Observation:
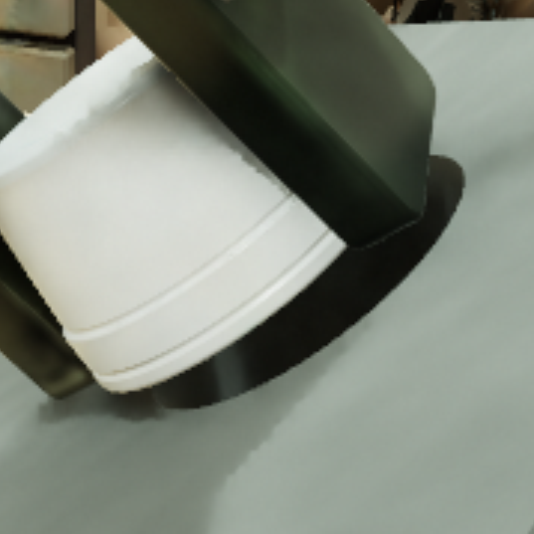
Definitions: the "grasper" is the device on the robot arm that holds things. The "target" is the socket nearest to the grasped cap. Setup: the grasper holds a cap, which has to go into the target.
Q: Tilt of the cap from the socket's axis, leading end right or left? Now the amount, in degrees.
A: left, 1°
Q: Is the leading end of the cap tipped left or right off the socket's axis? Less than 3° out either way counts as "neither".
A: neither
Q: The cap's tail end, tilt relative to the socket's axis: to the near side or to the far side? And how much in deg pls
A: far side, 3°
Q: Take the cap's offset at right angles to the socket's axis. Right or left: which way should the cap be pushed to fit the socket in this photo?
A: It should be pushed to the right.
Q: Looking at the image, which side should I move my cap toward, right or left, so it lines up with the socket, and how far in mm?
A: Right, 4.9 mm
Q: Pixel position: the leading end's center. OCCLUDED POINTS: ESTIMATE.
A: [240, 281]
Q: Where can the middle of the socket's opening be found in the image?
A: [303, 278]
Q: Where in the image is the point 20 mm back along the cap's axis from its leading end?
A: [114, 114]
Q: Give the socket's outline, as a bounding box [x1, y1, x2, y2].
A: [151, 155, 464, 410]
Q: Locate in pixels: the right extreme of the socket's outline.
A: [455, 160]
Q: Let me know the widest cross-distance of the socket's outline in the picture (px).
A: 384 px
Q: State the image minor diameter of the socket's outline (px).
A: 124 px
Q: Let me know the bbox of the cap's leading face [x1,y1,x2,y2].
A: [102, 174, 383, 394]
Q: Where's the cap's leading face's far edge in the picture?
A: [217, 249]
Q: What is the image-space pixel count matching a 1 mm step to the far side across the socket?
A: 3.4
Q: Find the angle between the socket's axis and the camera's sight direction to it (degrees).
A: 71°
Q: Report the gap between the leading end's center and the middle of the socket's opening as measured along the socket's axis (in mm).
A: 3.4 mm
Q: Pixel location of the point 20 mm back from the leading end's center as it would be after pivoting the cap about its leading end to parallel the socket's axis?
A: [112, 119]
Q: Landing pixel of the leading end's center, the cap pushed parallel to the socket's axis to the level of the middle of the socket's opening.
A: [261, 308]
